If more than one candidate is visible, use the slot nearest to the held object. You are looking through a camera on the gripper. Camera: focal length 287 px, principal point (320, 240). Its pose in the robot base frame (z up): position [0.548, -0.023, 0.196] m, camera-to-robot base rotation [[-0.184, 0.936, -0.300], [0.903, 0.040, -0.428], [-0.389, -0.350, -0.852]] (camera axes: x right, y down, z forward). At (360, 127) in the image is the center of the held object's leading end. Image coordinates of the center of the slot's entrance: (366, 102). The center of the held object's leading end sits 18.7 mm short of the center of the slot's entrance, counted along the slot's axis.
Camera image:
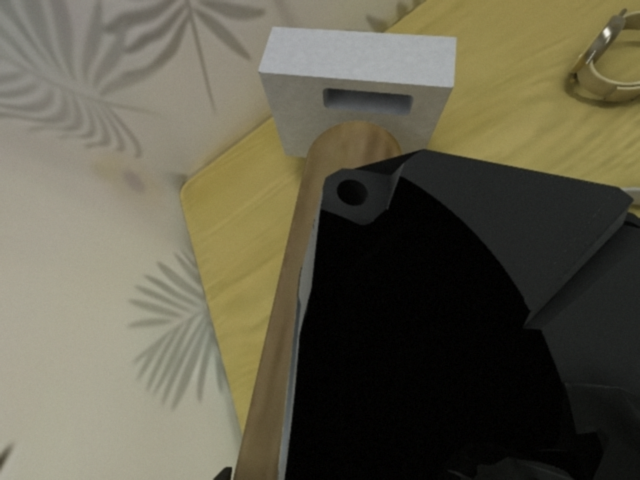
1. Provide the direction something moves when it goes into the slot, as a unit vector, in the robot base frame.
[-1.00, 0.00, 0.00]
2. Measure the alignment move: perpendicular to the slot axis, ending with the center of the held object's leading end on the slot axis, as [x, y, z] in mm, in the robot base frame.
[0.0, 0.7, -1.1]
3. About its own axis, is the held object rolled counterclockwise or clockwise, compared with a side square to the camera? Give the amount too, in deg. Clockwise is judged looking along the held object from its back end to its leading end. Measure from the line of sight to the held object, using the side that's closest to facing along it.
counterclockwise, 6 degrees
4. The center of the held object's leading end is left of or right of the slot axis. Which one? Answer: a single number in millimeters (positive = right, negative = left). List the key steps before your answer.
Leading end at (360, 127), slot at (366, 102)
Gap along the axis ≈ 18.7 mm
Pushed straight in, it lands at (364, 100)
Its miss has a component of 1.9 px left
Scale that way ≈ 1.75 px/mm
Offset = 1.9 / 1.75 = 1.1 mm
Answer: -1.1
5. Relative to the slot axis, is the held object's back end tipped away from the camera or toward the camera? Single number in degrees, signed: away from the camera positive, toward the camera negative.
0
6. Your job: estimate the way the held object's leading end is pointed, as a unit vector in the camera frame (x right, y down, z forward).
[0.18, -0.94, 0.30]
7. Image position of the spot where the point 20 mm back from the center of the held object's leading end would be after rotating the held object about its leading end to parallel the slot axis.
(354, 158)
